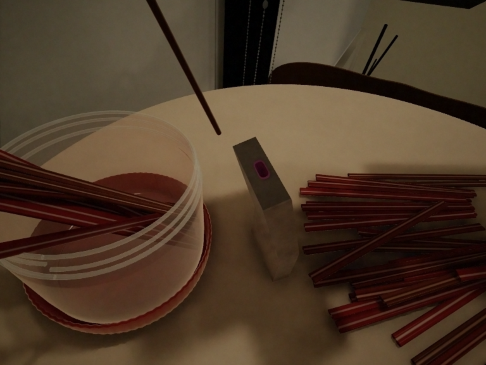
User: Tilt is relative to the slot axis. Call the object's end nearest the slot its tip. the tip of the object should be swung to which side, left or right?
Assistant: left
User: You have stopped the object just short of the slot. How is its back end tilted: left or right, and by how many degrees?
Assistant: Left, 4°
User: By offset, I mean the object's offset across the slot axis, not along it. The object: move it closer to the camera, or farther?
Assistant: Closer
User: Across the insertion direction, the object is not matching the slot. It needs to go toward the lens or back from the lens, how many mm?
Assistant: Toward the lens, 4 mm.
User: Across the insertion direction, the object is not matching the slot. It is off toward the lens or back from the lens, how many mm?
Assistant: Back from the lens, 4 mm.
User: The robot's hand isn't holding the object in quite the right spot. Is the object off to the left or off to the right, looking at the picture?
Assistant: It's off to the left.
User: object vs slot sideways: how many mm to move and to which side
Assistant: 10 mm, right
